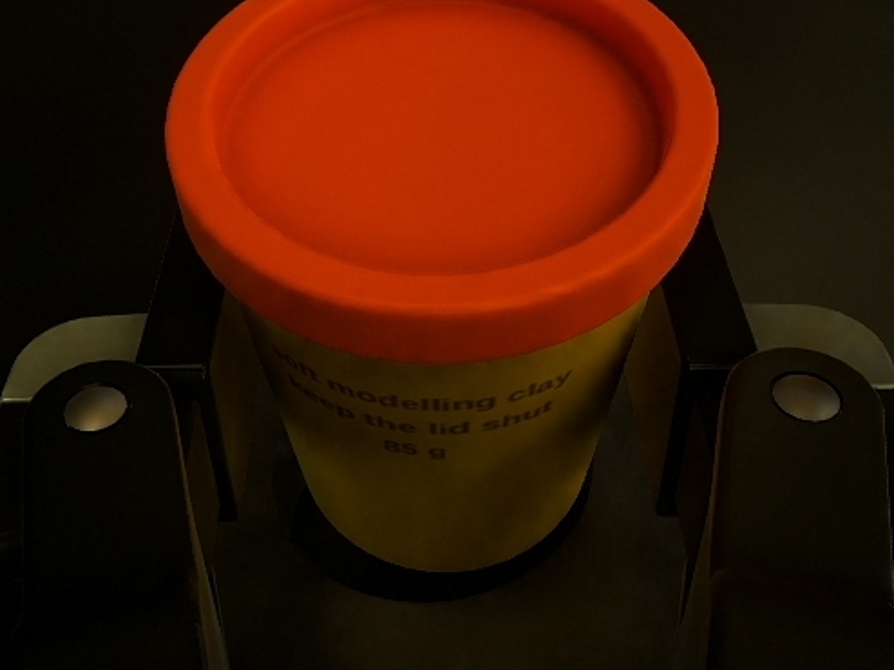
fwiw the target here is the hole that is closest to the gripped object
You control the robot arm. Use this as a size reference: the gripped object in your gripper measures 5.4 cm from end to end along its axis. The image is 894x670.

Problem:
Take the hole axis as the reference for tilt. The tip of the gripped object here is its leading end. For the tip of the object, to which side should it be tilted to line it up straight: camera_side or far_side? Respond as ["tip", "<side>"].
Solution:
["tip", "camera_side"]
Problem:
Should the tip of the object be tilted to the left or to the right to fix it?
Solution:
The tip should be tilted to the right.
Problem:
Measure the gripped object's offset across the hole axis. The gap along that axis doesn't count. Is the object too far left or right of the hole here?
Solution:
right
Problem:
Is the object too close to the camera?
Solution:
Yes.
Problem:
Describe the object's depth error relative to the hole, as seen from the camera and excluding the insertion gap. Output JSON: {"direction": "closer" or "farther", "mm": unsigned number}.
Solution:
{"direction": "closer", "mm": 1.1}
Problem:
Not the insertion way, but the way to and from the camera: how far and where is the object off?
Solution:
1.1 mm too close to the camera
